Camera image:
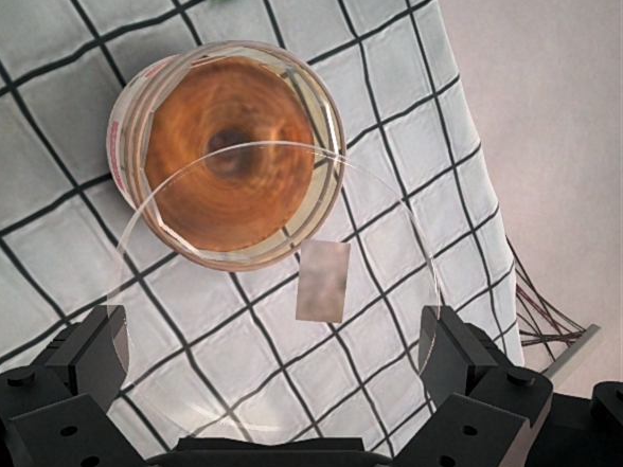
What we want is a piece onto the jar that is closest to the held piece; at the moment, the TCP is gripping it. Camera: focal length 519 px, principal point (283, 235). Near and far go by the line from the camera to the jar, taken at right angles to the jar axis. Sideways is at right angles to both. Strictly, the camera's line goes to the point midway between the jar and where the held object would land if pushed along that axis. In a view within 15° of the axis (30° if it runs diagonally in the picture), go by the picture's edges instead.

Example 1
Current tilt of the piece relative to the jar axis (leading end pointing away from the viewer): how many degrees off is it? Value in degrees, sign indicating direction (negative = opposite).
24
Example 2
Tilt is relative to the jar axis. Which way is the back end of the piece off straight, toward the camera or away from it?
Toward the camera, by 24°.
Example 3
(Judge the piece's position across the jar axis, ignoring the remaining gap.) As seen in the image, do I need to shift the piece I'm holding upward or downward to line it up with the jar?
upward
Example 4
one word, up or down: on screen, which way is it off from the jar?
down
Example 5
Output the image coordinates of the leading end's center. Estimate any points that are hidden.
(274, 296)
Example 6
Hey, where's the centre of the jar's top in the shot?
(251, 162)
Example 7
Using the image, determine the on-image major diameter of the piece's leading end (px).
308
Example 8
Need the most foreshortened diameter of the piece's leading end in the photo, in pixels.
290
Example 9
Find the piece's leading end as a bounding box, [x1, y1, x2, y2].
[119, 141, 427, 432]
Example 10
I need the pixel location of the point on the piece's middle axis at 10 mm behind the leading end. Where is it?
(274, 310)
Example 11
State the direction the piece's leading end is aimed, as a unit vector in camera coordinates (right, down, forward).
[-0.01, -0.24, 0.97]
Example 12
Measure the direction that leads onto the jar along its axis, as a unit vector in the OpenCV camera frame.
[-0.46, -0.24, 0.86]
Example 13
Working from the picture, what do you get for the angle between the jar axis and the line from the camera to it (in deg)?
25
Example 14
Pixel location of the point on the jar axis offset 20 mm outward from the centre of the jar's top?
(275, 170)
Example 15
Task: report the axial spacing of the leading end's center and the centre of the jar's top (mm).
51.9
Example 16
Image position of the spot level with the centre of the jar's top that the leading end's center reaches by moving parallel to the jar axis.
(211, 248)
